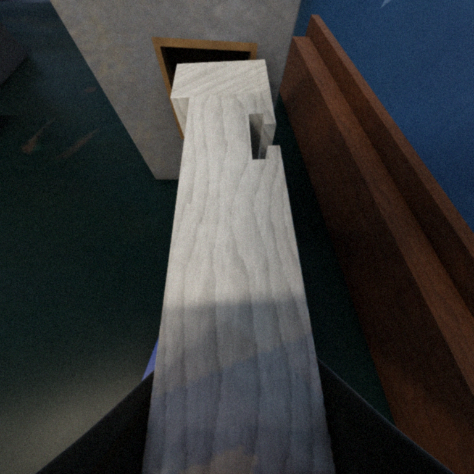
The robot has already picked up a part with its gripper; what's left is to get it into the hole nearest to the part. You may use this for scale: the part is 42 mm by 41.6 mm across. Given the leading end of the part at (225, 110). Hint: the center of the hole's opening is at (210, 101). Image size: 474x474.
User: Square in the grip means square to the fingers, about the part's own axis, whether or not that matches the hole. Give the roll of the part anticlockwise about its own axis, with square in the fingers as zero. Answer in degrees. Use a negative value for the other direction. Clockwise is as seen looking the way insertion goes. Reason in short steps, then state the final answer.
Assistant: Across its leading end, its midline runs from (190, 112) to (260, 108)
Square in the fingers, that would run from (190, 111) to (260, 109)
So it's rolled about 0°
Answer: 0
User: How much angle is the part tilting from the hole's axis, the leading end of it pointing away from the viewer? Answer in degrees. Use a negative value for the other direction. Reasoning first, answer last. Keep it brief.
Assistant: If it were straight, the part would be seen about 30° from end-on
It's seen about 30° from end-on
Its back end leans 30 - 30 = 0°
Answer: 0
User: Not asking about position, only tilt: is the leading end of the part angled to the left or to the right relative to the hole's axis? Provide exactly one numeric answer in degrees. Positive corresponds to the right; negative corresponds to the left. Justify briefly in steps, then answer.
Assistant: Leading end at (225, 110)
50 mm back along its center line: (225, 178)
If it were straight, that would be at (226, 177)
The difference has a component of 0.9 px to the left
At about 2.1 px/mm, that's 0.9 / 2.1 = 0.4 mm
Its back end leans asin(0.4 / 50) = 0° that way
Answer: 0
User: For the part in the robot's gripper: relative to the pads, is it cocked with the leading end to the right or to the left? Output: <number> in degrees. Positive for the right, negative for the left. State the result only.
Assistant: 0
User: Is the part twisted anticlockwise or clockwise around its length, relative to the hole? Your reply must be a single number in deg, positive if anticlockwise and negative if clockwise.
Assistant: 4
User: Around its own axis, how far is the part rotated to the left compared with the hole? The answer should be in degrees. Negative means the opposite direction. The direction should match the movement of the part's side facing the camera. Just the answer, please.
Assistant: 4
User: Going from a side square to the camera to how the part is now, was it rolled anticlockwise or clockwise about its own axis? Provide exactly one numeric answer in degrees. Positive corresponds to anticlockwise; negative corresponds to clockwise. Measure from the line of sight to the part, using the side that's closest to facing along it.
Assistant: 5
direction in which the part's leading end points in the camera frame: [-0.03, -0.93, 0.36]
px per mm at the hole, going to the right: 1.7
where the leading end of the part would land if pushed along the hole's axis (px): (224, 102)
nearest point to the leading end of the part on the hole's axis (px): (210, 110)
